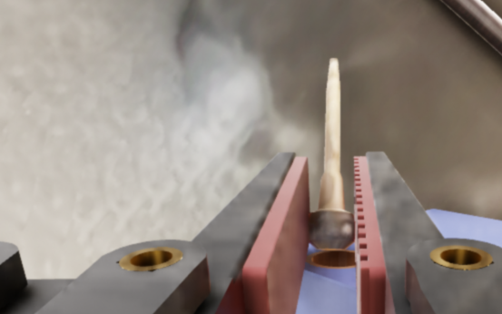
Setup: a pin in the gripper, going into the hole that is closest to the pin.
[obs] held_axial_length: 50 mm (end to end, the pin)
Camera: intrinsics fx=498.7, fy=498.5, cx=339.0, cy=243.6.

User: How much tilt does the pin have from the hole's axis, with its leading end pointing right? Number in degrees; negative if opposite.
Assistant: -1
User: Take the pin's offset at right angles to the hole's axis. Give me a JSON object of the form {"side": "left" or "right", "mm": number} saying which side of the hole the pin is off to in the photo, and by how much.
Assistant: {"side": "left", "mm": 1.9}
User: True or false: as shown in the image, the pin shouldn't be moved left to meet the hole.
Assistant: True
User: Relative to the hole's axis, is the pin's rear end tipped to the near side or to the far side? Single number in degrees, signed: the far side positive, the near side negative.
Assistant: 20
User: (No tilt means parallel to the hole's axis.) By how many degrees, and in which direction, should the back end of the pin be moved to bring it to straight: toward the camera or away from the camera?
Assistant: 20°, toward the camera
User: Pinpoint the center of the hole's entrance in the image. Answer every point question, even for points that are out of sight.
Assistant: (338, 258)
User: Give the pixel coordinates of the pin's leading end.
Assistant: (330, 249)
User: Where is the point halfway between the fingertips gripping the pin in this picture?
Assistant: (331, 199)
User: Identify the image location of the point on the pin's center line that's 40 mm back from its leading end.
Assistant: (333, 94)
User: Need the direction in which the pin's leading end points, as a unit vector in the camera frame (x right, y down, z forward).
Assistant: [-0.02, 1.00, -0.06]
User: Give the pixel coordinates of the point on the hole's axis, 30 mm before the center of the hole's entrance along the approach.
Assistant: (338, 138)
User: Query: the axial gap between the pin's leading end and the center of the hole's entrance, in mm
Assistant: 2.3 mm
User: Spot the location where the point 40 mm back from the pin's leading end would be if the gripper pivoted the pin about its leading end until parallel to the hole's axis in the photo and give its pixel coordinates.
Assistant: (329, 83)
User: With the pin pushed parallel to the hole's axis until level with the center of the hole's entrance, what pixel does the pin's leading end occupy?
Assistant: (330, 258)
